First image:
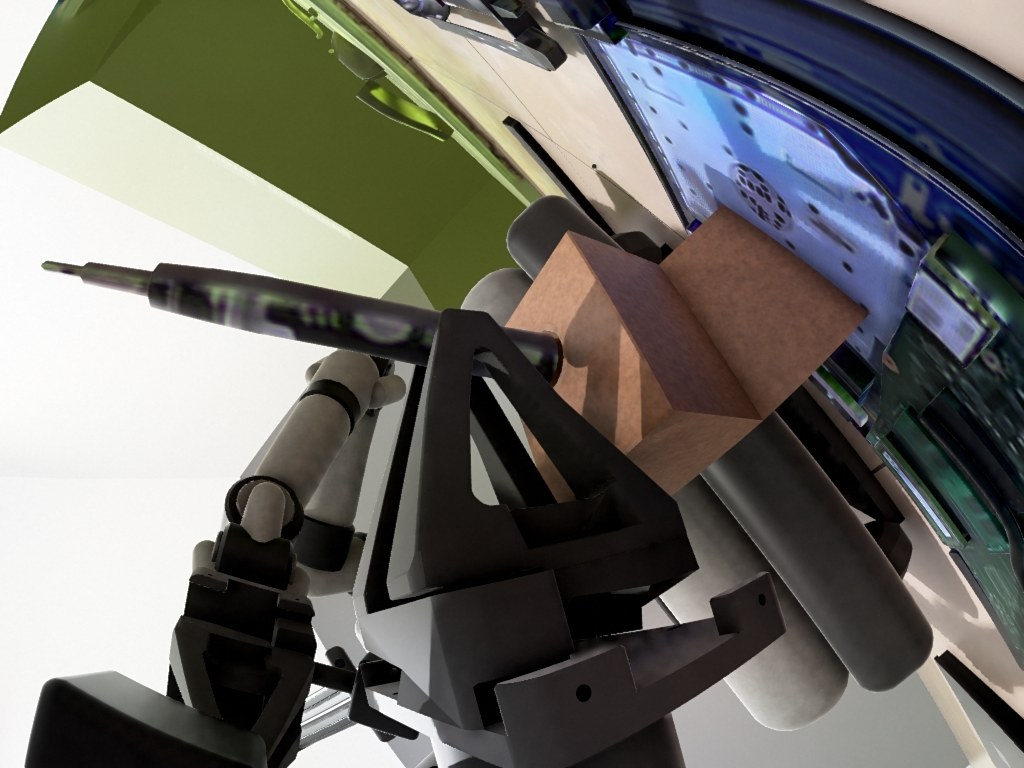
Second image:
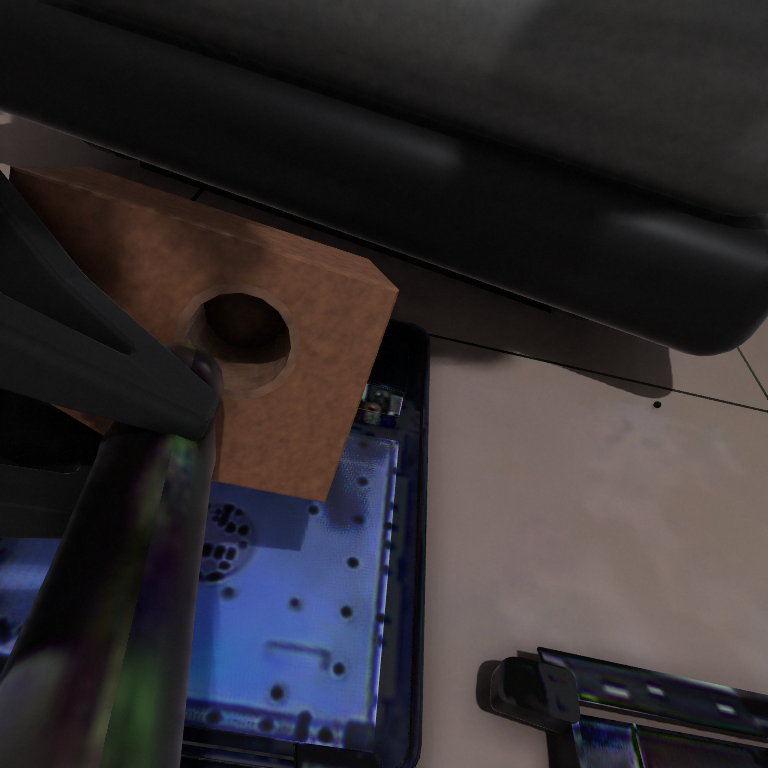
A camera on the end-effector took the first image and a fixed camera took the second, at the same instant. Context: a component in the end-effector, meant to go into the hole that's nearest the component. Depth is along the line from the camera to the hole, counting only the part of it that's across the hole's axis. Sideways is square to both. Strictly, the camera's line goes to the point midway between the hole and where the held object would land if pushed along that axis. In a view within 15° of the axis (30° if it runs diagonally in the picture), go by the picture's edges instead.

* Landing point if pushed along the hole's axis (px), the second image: [185, 369]
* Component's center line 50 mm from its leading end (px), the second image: [141, 521]
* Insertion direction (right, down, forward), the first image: [0.85, 0.11, 0.52]
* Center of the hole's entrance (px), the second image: [238, 343]
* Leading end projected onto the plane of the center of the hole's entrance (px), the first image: [565, 366]

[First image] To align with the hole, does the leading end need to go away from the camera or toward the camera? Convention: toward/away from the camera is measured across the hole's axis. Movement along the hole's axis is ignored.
Away

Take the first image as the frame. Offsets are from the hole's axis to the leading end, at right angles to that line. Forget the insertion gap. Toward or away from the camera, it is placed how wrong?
Too much toward the camera
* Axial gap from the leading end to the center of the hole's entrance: 8.2 mm

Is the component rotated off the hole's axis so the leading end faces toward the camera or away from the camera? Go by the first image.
Toward

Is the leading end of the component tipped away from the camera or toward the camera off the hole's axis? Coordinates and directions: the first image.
Toward
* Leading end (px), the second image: [178, 382]
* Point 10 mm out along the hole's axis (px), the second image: [235, 357]

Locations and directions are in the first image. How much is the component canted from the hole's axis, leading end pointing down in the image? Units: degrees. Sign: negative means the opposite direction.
2

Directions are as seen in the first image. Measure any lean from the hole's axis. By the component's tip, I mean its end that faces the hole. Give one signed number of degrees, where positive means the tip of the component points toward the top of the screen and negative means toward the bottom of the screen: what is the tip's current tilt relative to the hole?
-2
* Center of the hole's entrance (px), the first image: [543, 362]
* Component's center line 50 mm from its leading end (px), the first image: [394, 331]
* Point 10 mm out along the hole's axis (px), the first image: [519, 358]
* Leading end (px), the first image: [545, 362]
